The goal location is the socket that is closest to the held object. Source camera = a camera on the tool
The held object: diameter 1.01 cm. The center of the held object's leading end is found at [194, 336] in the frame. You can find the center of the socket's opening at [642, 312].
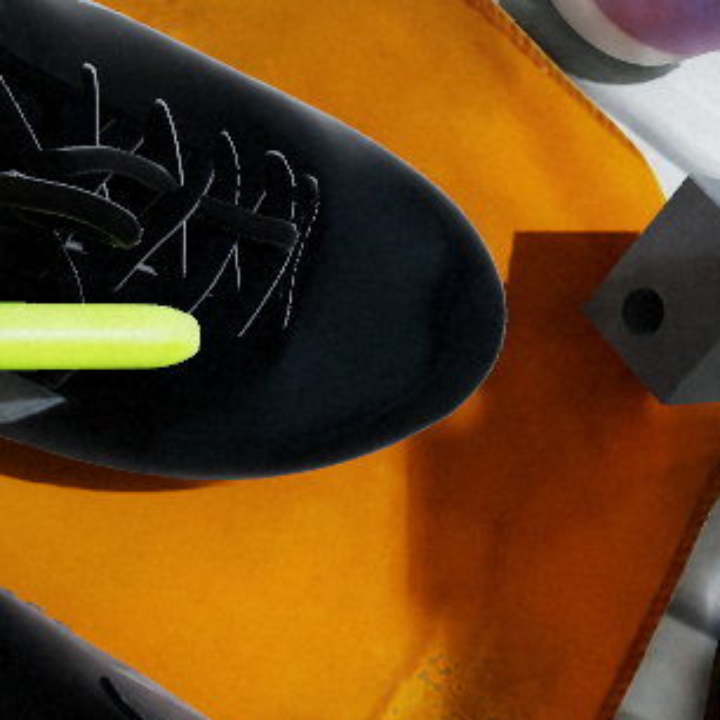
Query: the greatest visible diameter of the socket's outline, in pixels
49 px
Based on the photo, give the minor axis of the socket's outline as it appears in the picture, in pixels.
42 px
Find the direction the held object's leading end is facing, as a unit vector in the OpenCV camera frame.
[0.85, 0.01, 0.53]
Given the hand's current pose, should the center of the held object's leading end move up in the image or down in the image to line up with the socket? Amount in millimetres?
up, 7.5 mm
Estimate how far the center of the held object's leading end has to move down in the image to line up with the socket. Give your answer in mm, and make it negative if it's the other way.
-7.5
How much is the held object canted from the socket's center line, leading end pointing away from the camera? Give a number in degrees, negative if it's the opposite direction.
-13.9
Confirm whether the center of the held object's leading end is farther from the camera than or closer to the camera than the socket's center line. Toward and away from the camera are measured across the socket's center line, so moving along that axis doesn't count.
closer
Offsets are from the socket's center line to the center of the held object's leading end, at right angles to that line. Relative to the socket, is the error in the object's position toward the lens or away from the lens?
Toward the lens
